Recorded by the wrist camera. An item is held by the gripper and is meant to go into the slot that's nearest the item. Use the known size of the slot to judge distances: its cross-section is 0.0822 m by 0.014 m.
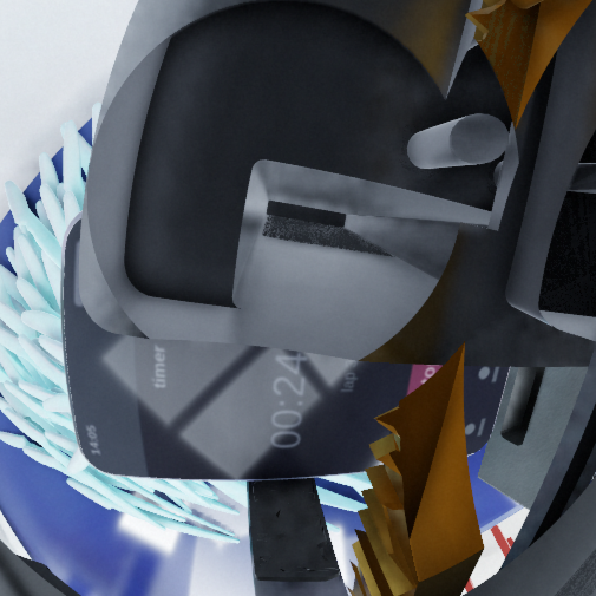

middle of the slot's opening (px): (532, 365)
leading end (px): (504, 366)
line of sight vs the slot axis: 32 degrees
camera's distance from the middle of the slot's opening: 17.9 cm
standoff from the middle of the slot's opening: 0.0271 m
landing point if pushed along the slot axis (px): (538, 361)
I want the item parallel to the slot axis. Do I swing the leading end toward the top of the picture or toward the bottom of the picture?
up
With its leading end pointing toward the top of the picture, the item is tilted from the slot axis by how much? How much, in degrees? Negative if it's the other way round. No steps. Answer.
-5
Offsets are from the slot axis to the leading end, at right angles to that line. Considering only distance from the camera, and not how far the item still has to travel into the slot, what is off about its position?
It is too close to the camera
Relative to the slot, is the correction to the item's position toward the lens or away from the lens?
Away from the lens
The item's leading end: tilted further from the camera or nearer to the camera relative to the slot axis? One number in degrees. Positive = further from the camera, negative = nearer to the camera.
-10
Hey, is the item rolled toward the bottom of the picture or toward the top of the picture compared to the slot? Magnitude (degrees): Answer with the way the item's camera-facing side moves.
0 degrees
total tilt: 11 degrees
